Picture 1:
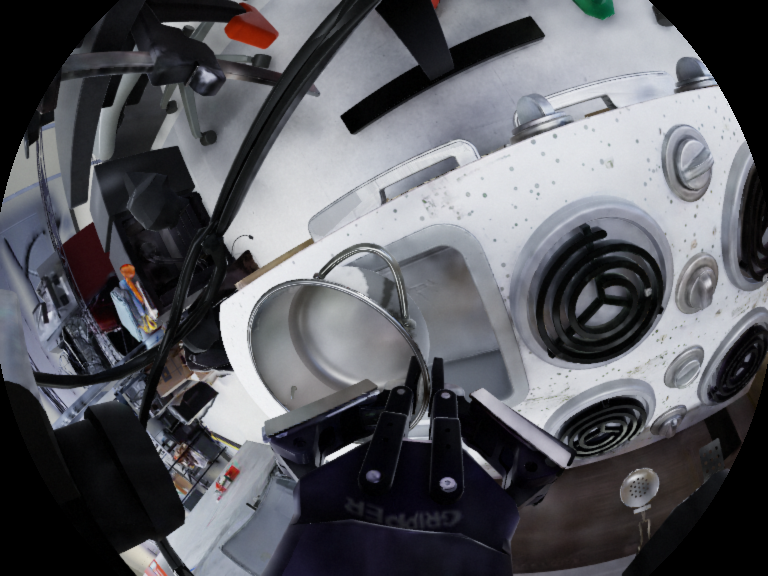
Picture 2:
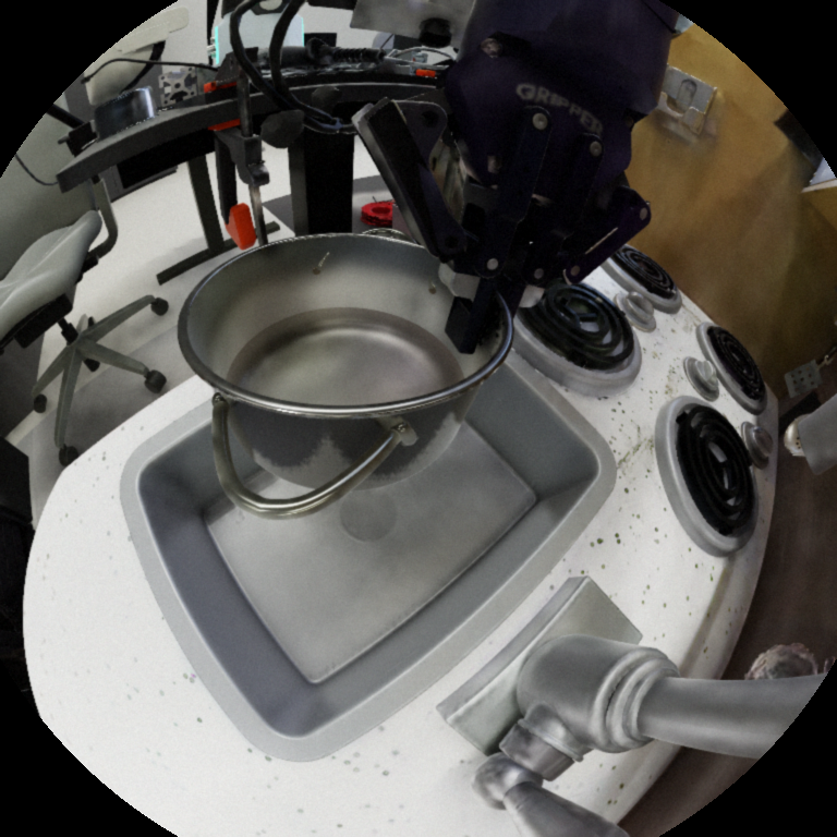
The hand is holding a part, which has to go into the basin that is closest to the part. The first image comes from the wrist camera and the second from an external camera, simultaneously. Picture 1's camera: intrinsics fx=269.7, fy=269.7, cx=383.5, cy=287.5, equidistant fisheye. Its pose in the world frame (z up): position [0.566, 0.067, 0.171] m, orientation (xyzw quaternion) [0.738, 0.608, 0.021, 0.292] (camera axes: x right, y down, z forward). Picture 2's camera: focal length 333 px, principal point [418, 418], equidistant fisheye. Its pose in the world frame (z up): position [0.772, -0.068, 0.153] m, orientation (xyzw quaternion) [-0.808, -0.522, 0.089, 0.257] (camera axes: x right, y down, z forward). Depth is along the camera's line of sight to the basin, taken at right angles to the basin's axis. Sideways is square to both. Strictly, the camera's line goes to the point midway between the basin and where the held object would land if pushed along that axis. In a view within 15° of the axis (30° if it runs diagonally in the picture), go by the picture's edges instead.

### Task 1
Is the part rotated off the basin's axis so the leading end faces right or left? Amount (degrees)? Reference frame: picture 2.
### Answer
3° left
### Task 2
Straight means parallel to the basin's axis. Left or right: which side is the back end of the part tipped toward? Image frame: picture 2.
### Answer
Right
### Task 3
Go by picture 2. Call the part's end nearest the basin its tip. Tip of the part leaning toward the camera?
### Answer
Yes
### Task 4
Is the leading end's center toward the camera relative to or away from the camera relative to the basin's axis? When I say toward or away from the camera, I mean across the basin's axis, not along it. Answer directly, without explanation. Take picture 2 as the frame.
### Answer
away
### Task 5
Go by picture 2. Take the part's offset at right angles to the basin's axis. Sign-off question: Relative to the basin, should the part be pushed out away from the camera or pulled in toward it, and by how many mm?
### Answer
In toward the camera, 41 mm
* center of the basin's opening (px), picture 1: [374, 361]
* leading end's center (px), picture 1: [359, 333]
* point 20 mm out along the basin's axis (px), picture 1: [366, 376]
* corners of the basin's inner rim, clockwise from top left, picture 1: [259, 320], [455, 238], [517, 398], [335, 417]
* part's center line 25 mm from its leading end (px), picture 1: [347, 349]
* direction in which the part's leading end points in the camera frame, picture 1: [0.26, -0.33, 0.91]
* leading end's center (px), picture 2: [345, 394]
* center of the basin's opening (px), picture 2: [369, 478]
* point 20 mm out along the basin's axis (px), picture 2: [369, 462]
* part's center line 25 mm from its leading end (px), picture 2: [344, 356]
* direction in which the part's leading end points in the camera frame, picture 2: [-0.16, 0.64, 0.75]
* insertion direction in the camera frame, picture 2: [-0.13, 0.51, 0.85]
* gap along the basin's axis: 12 mm
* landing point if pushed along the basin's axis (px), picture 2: [346, 407]
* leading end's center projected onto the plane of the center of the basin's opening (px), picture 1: [364, 325]
